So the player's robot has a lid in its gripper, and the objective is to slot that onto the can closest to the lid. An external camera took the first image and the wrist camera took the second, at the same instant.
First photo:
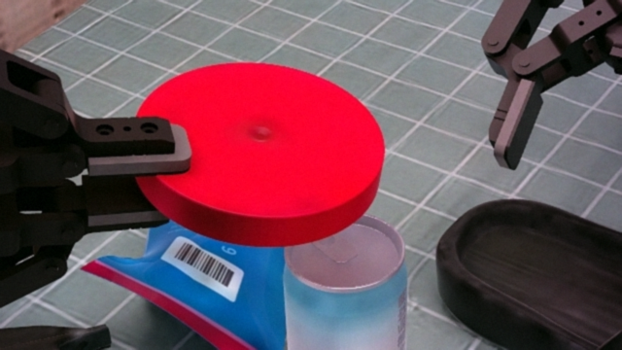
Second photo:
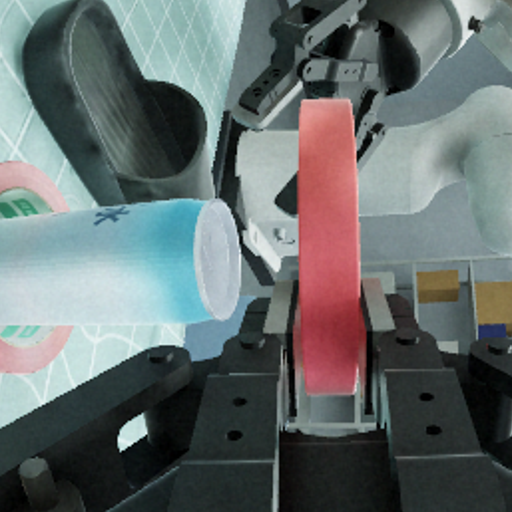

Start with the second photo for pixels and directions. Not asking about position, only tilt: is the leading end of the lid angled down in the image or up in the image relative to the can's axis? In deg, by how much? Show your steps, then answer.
Leading end at (305, 247)
10 mm back along its center line: (336, 247)
If it were straight, that would be at (336, 245)
The difference has a component of 1.2 px down in the image
At about 3.04 px/mm, that's 1.2 / 3.04 = 0.4 mm
Its rear end leans asin(0.4 / 10) = 2° that way, so its leading end points up in the image
So: up, 2°
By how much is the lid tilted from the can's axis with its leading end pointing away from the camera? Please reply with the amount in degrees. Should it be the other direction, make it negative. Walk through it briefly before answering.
If it were straight, the lid would be seen about 79° from end-on
It's seen about 88° from end-on
Its rear end leans 88 - 79 = 9° away from the camera, so its leading end points toward the camera
So: -9
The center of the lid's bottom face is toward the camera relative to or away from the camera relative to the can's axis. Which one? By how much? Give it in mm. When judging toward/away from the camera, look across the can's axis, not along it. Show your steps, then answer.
The second photo: leading end at (305, 247), can at (222, 259)
The first photo: leading end at (256, 163), can at (344, 248)
Let g be the gap along the axis, d the offset away from the second photo's camera, and s the offset downward in the second photo
s ≈ -2.5 mm
In the second photo it looks 27.5 mm out along the axis: 0.94 g + 0.33 d = 27.5
In the first photo it looks -33.5 mm across the axis (right is positive): 1.0 d - 0.04 s = -33.5
Solving: g = 41.1 mm, d = -33.6 mm
So: toward, 33.6 mm
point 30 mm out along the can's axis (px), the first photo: (343, 190)
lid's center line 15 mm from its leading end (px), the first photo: (260, 133)
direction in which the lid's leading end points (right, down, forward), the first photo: [-0.11, 0.77, 0.63]
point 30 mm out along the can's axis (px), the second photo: (295, 255)
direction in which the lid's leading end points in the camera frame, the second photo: [-1.00, 0.02, 0.03]
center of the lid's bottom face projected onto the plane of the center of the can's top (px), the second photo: (190, 254)
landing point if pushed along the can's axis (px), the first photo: (263, 244)
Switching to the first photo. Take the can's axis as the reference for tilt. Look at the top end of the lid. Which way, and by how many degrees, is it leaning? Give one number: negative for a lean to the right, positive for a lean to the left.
-8°
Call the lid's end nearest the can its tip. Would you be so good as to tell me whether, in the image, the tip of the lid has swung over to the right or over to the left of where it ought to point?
It has swung 8° over to the left.
